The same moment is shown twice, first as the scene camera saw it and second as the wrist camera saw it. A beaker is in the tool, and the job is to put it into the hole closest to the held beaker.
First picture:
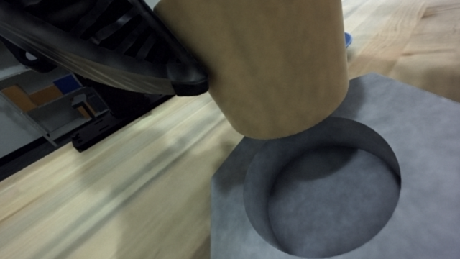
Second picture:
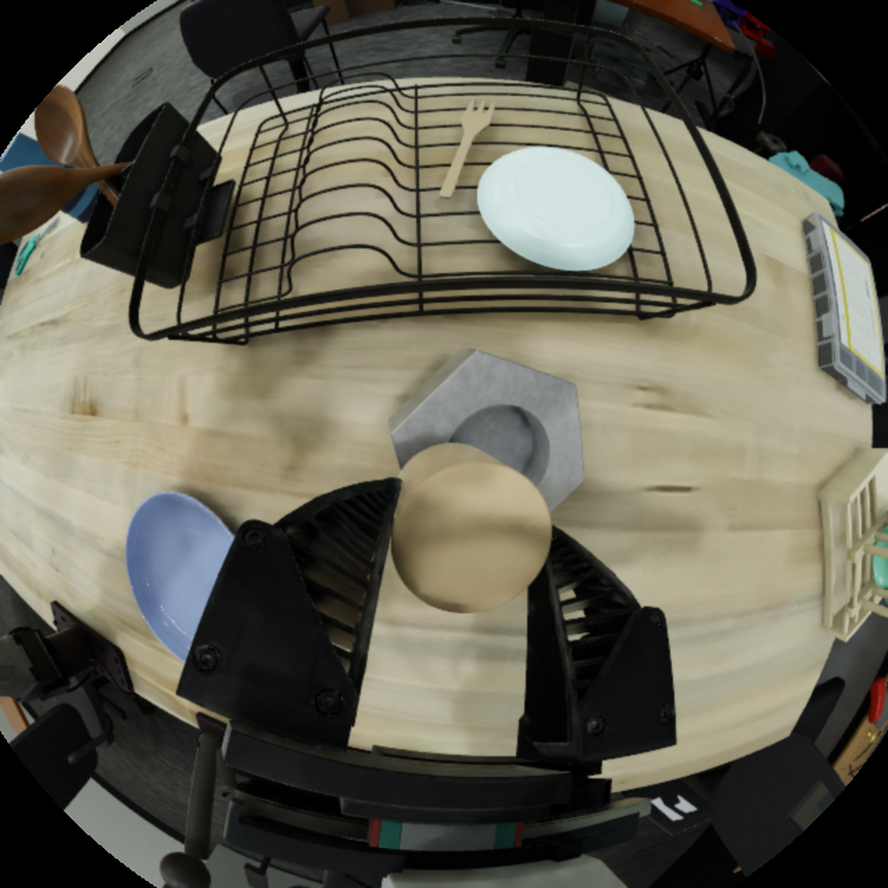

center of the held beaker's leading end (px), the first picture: (280, 95)
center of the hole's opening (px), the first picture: (301, 171)
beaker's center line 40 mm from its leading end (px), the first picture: (247, 12)
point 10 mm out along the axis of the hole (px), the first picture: (290, 158)
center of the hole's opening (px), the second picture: (499, 459)
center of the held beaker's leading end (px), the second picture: (450, 501)
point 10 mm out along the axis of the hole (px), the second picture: (505, 466)
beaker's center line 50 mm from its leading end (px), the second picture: (471, 537)
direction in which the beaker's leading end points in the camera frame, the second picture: [-0.13, -0.11, 0.98]
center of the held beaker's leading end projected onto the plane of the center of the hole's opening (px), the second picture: (443, 485)
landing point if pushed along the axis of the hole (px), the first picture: (297, 119)
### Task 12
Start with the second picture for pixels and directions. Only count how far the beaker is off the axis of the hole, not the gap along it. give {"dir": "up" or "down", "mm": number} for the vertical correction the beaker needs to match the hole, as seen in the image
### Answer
{"dir": "up", "mm": 12.7}
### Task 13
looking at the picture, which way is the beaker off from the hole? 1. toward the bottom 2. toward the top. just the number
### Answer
1
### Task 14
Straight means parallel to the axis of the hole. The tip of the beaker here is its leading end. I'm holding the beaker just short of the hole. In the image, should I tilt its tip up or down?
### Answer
Up
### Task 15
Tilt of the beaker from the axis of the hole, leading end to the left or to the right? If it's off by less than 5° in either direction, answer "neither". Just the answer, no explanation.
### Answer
neither
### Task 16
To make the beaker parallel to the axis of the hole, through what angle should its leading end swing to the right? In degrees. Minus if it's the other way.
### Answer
-3
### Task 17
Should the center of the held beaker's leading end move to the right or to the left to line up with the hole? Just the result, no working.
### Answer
right
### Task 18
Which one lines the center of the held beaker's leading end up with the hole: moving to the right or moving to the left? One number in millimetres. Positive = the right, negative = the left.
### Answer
30.8
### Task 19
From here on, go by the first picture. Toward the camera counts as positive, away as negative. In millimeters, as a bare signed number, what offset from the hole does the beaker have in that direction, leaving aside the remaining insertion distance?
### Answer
-30.7
